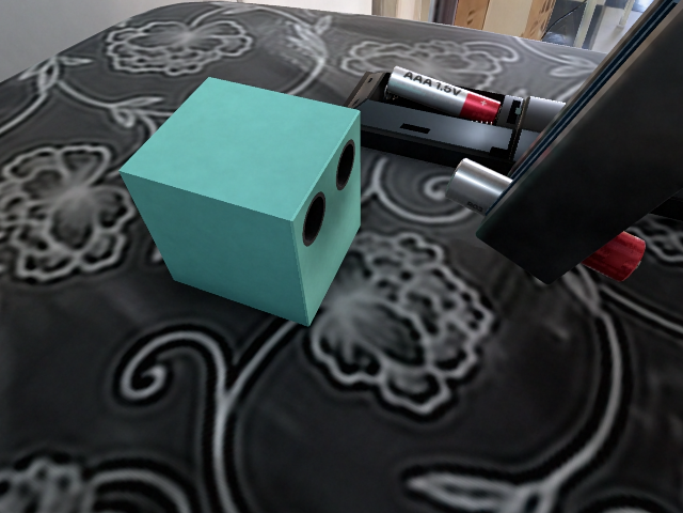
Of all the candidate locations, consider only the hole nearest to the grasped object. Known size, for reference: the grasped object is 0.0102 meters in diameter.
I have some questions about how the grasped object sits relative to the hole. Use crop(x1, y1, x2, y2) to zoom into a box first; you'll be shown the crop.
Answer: crop(310, 40, 570, 300)
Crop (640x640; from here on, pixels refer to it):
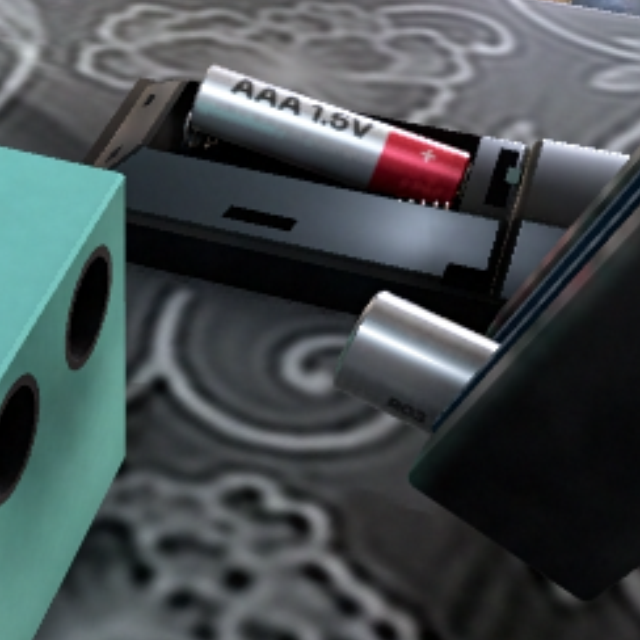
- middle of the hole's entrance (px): (89, 308)
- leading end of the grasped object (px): (353, 336)
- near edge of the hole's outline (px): (73, 305)
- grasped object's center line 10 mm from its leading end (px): (448, 382)
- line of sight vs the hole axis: 73.1°
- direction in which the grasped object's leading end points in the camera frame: [-0.86, -0.47, 0.22]
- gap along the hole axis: 28.0 mm
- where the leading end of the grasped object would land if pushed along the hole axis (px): (84, 271)
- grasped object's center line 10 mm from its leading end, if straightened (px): (457, 362)
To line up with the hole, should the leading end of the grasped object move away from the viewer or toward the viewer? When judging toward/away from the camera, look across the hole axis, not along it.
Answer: away
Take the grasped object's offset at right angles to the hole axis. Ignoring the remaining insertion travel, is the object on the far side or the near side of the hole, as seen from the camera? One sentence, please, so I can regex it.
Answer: It is on the near side.
